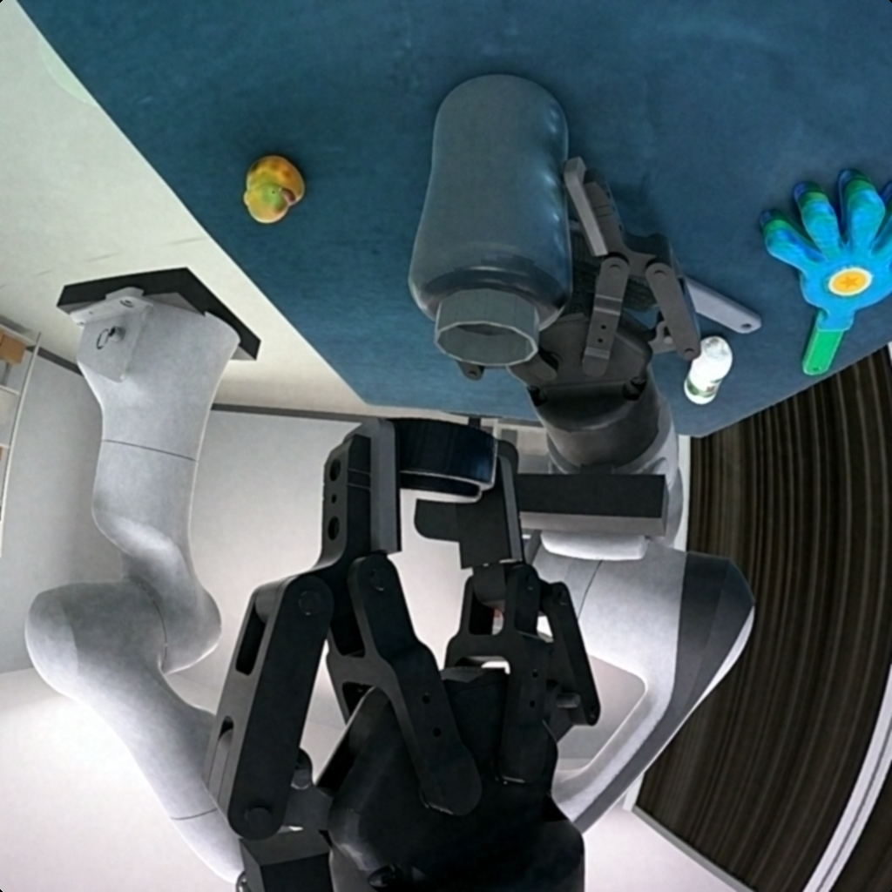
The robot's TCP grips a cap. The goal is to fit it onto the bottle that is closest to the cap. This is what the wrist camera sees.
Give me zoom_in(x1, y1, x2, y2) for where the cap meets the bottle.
zoom_in(270, 150, 630, 510)
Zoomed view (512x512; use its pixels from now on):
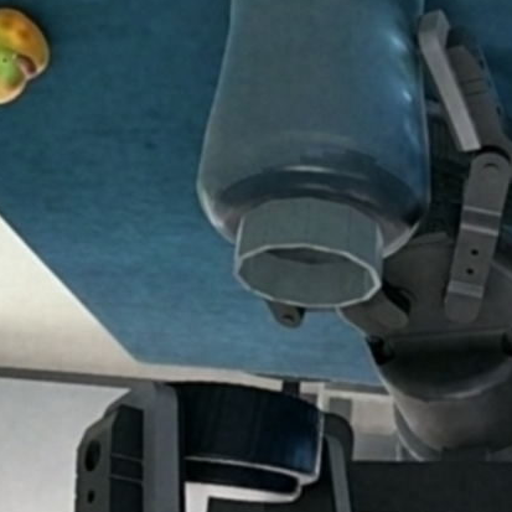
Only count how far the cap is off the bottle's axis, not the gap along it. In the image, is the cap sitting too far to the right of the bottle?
No
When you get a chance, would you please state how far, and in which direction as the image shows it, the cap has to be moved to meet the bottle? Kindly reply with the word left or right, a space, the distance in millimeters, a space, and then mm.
right 14 mm
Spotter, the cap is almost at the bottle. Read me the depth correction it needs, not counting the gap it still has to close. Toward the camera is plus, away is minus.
+2 mm
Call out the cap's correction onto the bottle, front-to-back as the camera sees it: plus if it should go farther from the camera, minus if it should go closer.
-2 mm
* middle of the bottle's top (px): x=305, y=278
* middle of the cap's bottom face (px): x=232, y=404
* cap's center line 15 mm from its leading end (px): x=223, y=469
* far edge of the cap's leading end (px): x=234, y=423
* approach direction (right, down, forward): [0.12, -0.98, 0.18]
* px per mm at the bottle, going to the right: 4.2
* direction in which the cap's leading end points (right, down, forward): [0.12, -0.97, 0.20]
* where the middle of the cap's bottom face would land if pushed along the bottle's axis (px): x=249, y=275
